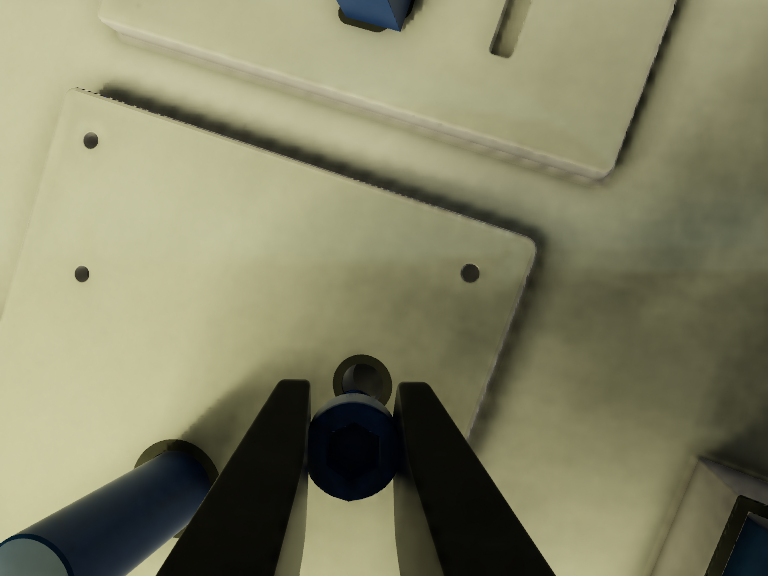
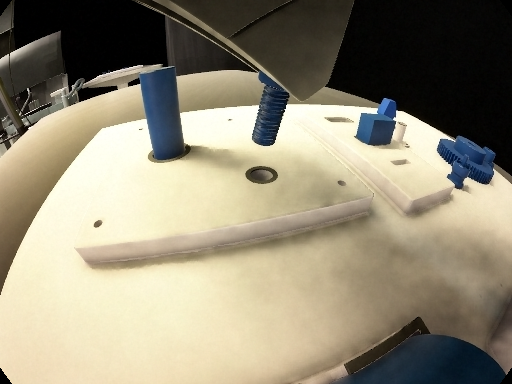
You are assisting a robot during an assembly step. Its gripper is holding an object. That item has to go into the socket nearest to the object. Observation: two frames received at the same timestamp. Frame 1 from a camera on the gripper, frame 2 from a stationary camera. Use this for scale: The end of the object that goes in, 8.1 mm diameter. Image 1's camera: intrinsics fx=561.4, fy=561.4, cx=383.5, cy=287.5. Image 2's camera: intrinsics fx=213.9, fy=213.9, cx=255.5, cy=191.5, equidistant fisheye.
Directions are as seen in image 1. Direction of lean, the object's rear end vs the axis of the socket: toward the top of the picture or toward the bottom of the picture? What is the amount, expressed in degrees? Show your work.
Leading end at (354, 412)
20 mm back along its center line: (353, 437)
If it were straight, that would be at (320, 446)
The difference has a component of 9.8 px toward the top of the picture
At about 6.93 px/mm, that's 9.8 / 6.93 = 1.4 mm
Its rear end leans asin(1.4 / 20) = 4° that way, so its leading end points toward the bottom of the picture
=> Up, 4°
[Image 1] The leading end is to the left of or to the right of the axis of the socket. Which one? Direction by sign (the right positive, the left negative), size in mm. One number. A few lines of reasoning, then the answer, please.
Leading end at (354, 412), socket at (362, 384)
Gap along the axis ≈ 15.8 mm
Pushed straight in, it lands at (372, 393)
Its miss has a component of 10.7 px to the right
Scale that way ≈ 4.73 px/mm
Offset = 10.7 / 4.73 = 2.3 mm
=> 2.3
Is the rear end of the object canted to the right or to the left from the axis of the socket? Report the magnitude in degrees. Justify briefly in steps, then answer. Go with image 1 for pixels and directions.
Leading end at (354, 412)
20 mm back along its center line: (353, 437)
If it were straight, that would be at (320, 446)
The difference has a component of 31.8 px to the right
At about 6.75 px/mm, that's 31.8 / 6.75 = 4.7 mm
Its rear end leans asin(4.7 / 20) = 14° that way, so its leading end points to the left
=> Right, 14°
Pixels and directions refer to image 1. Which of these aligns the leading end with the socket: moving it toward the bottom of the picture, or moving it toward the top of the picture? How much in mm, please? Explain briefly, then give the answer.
Leading end at (354, 412), socket at (362, 384)
Gap along the axis ≈ 15.8 mm
Pushed straight in, it lands at (372, 393)
Its miss has a component of 8.0 px toward the bottom of the picture
Scale that way ≈ 4.82 px/mm
Offset = 8.0 / 4.82 = 1.7 mm
=> Up, 1.7 mm
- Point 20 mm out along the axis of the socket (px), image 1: (335, 407)
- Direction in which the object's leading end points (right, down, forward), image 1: [-0.05, 0.04, 1.00]
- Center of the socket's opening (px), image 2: (261, 174)
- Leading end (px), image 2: (263, 139)
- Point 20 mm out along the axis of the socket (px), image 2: (263, 125)
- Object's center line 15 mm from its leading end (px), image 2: (274, 99)
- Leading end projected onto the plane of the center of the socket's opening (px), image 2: (261, 178)
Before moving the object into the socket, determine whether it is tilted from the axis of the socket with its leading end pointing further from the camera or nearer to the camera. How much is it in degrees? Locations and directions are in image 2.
Further, 8°
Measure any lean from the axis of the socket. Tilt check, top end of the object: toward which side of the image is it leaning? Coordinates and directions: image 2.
Right
